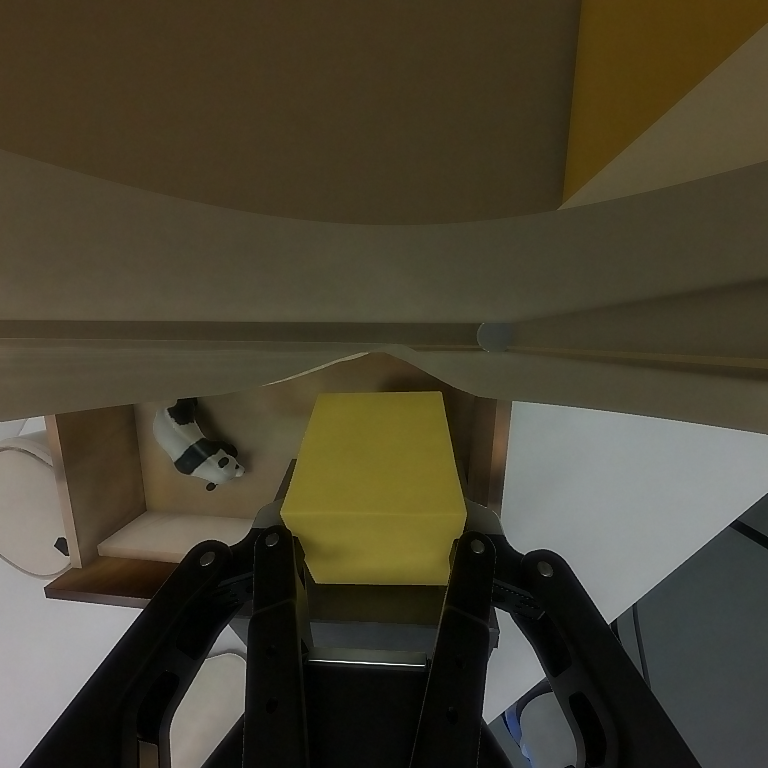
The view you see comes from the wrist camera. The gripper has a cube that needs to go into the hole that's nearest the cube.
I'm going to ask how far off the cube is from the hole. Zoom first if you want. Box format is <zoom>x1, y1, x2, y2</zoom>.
<zoom>230, 400, 500, 670</zoom>
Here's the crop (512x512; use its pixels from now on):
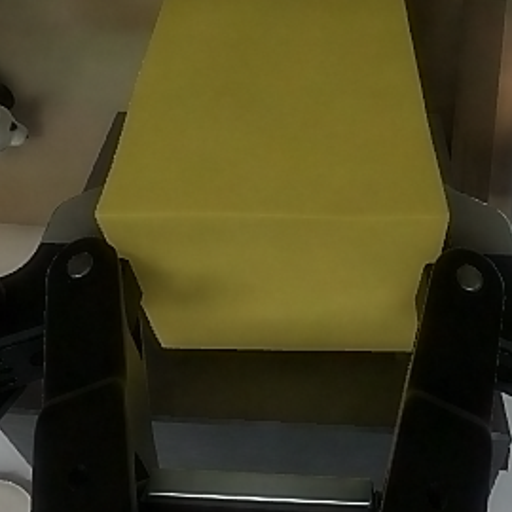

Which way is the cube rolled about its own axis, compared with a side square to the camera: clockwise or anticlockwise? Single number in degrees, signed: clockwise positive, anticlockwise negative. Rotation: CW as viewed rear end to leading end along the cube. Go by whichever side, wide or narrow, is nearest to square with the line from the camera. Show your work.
Across its leading end, its midline runs from x=184, y=223 to x=399, y=224
Square to the camera, that would run from x=183, y=236 to x=397, y=211
So it's rolled about 7° clockwise
Final answer: 7

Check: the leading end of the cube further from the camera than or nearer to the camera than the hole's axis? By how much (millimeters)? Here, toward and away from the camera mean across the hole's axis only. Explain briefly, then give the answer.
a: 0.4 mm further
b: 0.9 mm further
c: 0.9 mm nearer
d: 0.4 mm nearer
Leading end at x=291, y=224, hole at x=282, y=228
Gap along the axis ≈ 2.9 mm
Pushed straight in, it lands at x=291, y=230
Its miss has a component of 3.1 px nearer to the camera
Scale that way ≈ 3.32 px/mm
Offset = 3.1 / 3.32 = 0.9 mm
Final answer: c

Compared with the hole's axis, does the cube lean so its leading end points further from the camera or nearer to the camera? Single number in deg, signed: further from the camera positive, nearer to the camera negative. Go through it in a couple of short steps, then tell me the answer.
If it were straight, the cube would be seen about 33° from end-on
It's seen about 28° from end-on
Its rear end leans 33 - 28 = 5° nearer to the camera, so its leading end points further from the camera
Final answer: 5
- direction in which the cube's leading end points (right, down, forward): [0.05, 0.79, 0.61]
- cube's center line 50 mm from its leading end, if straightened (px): x=279, y=91
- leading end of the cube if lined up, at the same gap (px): x=282, y=222
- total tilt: 5°
